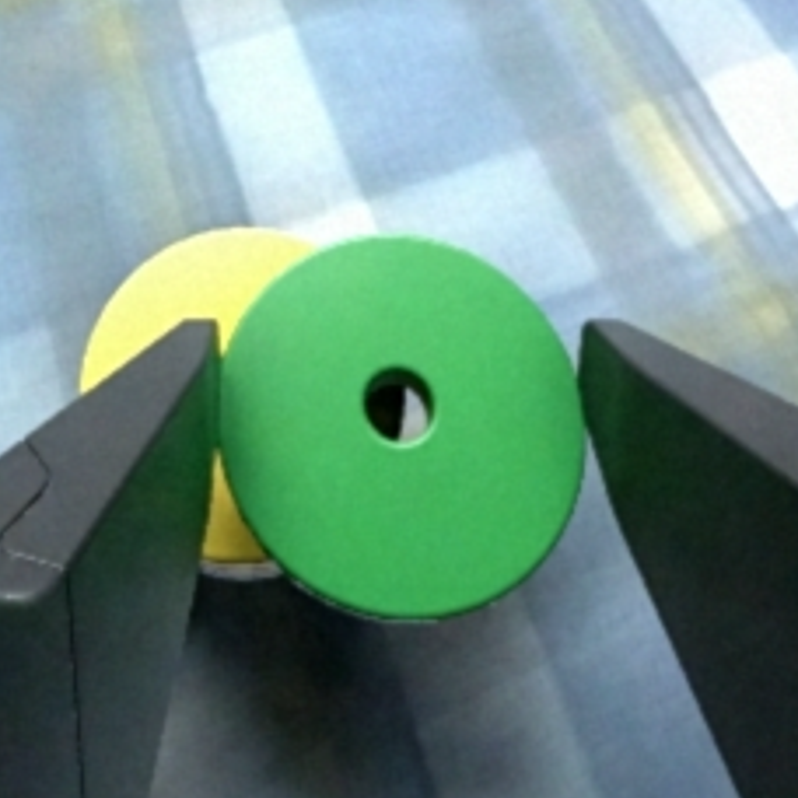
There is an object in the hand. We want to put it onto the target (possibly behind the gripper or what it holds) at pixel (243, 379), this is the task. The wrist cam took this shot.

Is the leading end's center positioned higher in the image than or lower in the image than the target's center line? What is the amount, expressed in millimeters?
lower, 6 mm
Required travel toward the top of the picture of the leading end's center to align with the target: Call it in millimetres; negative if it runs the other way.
6
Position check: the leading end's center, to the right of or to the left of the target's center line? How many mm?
right, 19 mm
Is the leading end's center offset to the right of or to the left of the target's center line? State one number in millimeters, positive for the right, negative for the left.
19
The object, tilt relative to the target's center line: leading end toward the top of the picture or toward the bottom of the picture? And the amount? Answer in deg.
0°
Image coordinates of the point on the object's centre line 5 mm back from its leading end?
[396, 410]
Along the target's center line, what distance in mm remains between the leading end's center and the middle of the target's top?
Unclear when looking along the axis: probably 3 to 17 mm. A look from the side would settle it.
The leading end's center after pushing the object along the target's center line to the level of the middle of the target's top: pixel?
[388, 429]
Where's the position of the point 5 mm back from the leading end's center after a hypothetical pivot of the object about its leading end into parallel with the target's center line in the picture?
[397, 410]
